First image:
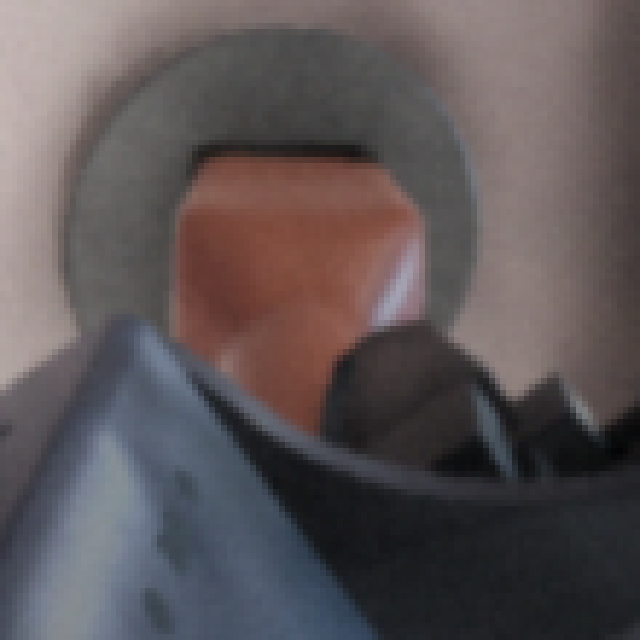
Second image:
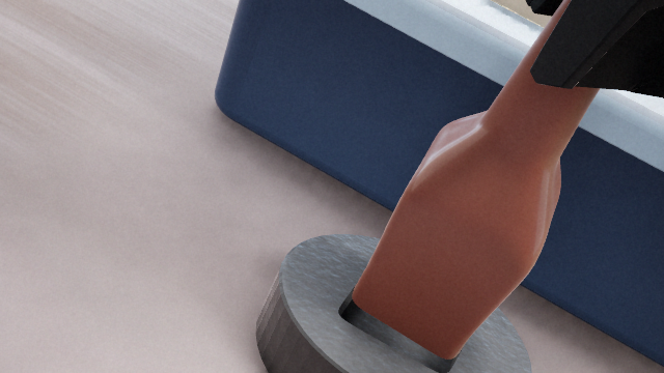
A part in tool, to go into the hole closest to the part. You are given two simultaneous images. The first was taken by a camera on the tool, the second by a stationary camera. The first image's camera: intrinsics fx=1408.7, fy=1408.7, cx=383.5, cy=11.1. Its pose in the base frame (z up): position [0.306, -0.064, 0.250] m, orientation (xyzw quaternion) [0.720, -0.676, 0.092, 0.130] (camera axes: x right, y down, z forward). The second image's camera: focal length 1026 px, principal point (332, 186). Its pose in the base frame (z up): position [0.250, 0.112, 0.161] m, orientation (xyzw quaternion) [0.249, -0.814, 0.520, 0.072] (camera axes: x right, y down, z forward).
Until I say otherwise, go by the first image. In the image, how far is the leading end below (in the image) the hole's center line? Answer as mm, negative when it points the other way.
0

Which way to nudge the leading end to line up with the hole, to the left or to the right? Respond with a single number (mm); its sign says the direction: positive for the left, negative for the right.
0

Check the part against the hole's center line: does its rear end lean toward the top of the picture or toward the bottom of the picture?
down

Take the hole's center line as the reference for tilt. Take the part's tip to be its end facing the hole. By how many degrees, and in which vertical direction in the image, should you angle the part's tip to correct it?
2° down

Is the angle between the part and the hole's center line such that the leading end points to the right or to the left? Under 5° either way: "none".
right

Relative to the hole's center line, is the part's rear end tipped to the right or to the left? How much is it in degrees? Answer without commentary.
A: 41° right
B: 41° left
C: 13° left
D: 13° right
C
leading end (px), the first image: (291, 249)
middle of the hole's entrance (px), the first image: (282, 239)
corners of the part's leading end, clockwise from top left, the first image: (196, 152), (394, 159), (384, 344), (189, 339)
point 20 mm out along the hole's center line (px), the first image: (312, 266)
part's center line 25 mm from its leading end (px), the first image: (294, 295)
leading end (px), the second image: (420, 296)
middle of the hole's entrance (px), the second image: (408, 316)
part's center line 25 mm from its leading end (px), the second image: (459, 234)
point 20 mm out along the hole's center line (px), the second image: (440, 258)
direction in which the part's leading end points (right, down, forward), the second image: [-0.34, 0.68, 0.65]
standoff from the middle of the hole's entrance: 7 mm
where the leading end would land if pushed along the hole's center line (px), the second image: (408, 317)
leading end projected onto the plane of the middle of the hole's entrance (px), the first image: (281, 240)
